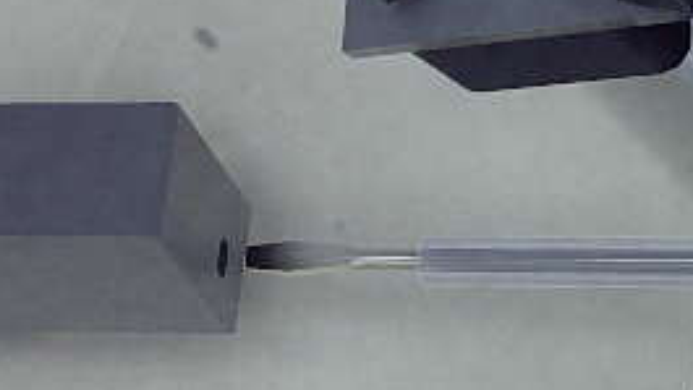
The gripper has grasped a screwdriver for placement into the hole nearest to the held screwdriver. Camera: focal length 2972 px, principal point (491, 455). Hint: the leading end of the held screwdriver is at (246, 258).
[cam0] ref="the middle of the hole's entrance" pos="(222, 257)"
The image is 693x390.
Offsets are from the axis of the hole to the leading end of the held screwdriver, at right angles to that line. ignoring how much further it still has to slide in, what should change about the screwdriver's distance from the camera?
make it closer
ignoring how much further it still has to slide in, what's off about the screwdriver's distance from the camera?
it's too far
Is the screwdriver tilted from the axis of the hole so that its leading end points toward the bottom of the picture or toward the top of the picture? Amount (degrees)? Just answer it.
0.1° up
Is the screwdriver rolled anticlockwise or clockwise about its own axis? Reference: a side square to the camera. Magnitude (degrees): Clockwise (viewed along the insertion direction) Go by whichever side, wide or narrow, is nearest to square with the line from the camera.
Unclear from this view: somewhere between 42.0° clockwise and 5.0° clockwise. I'd look again from closer, or from another side.
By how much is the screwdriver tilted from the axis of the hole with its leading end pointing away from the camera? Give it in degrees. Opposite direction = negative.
-1.9
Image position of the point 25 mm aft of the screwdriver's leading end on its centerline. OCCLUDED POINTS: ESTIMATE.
(438, 260)
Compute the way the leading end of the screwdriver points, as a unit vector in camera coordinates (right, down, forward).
[-0.98, -0.02, 0.20]
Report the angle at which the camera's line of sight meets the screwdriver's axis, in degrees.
73.5
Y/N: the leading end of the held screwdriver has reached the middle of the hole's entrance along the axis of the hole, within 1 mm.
Yes
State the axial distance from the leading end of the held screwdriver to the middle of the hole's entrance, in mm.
0.7
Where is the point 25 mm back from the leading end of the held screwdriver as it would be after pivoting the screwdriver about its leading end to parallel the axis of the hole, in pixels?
(437, 259)
